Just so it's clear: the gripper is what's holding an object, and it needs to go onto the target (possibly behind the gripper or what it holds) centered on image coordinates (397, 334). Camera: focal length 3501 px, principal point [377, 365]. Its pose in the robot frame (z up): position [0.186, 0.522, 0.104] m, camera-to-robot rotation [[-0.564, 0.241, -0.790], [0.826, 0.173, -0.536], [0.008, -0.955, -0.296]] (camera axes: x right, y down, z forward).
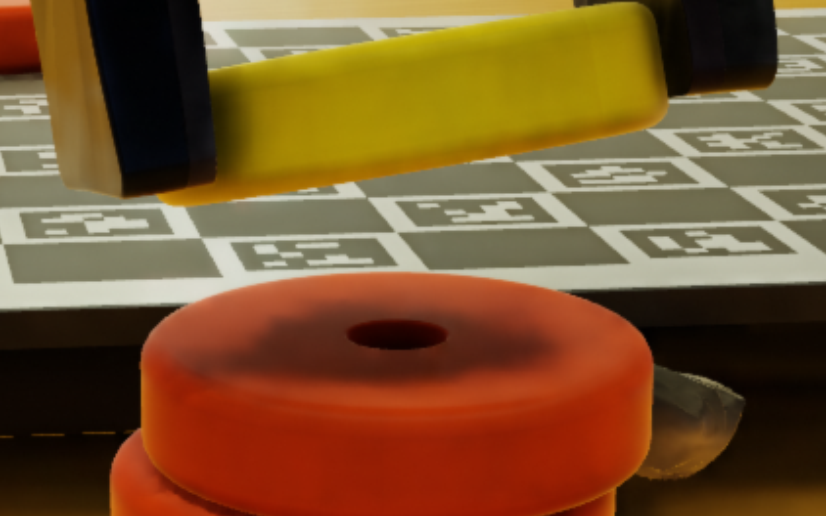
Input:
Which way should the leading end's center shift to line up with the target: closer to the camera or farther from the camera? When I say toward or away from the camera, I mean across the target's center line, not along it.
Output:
Farther
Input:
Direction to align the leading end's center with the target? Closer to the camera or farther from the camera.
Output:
Farther
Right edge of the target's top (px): [652, 336]
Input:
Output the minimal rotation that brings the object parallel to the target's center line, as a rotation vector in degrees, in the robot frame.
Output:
[-16, 5, 0]
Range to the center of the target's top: 25.9 cm
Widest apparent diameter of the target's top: 500 px
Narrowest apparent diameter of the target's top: 147 px
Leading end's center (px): [414, 166]
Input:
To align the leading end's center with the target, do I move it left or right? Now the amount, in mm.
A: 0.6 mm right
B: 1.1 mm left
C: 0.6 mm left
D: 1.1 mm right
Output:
B
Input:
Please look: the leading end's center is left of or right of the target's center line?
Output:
Right
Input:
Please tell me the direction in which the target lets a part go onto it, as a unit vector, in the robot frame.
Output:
[0.00, 0.00, -1.00]
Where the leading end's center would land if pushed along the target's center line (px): [412, 338]
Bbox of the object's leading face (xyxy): [157, 123, 671, 210]
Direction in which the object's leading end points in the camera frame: [0.17, 0.98, 0.07]
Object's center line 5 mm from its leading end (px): [402, 99]
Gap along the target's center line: 13.0 mm
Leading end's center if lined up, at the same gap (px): [398, 163]
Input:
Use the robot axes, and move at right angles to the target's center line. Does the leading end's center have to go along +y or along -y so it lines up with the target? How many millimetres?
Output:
-y, 1.5 mm
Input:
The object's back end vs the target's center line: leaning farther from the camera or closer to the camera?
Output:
Farther
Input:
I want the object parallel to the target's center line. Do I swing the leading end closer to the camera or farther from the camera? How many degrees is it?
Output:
Farther, 13°
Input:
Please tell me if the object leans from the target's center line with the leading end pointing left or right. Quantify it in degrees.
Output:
Right, 10°
